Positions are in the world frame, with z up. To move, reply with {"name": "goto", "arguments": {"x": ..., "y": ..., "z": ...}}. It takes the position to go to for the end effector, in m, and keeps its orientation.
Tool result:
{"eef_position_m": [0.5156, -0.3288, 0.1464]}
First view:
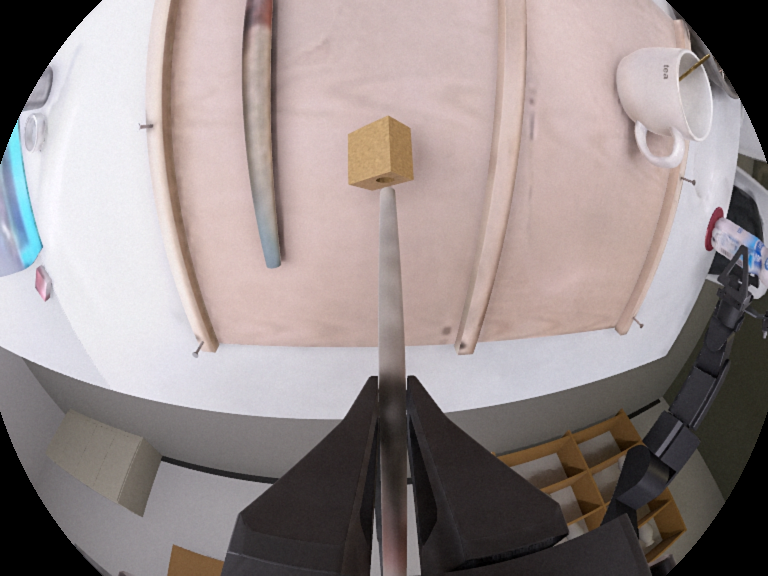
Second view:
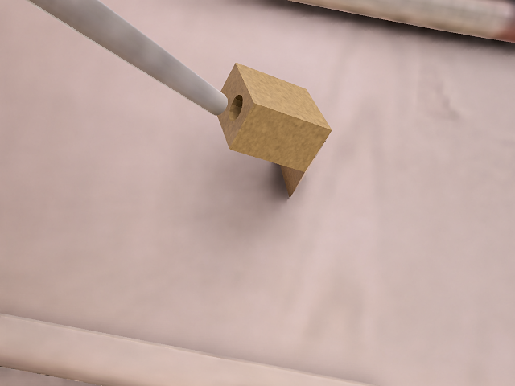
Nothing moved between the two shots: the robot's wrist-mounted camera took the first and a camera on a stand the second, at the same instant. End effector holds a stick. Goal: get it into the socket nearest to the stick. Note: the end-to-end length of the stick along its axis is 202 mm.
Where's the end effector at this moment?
[0.5156, -0.3288, 0.1464]
